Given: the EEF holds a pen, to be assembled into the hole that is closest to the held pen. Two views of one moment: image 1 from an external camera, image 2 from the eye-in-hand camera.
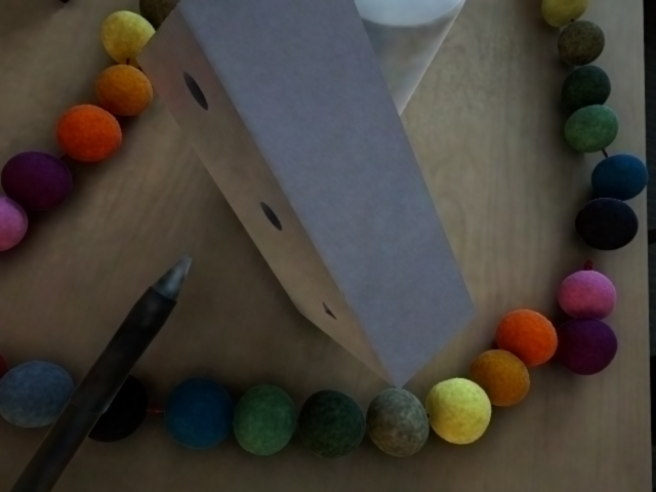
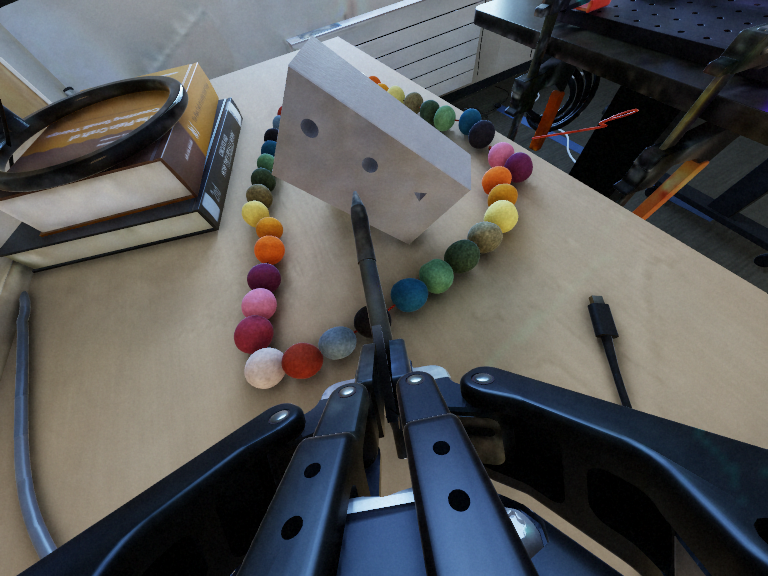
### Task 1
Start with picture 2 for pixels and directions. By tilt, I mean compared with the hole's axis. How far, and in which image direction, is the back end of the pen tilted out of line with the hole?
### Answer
22° to the right
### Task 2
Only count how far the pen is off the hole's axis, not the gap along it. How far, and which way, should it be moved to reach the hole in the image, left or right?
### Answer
4.1 mm right
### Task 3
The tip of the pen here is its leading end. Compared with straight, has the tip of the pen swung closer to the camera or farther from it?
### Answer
closer
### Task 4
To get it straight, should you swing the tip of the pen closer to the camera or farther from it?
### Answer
farther
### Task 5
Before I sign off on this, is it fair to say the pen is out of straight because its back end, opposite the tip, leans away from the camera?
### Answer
Yes
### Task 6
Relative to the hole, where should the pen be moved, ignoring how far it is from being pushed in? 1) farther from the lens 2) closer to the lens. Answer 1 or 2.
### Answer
2
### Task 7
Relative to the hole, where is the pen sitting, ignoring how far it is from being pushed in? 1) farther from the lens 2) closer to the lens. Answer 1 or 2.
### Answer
1
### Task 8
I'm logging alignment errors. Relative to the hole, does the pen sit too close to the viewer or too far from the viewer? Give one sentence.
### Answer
It sits too far from the viewer.
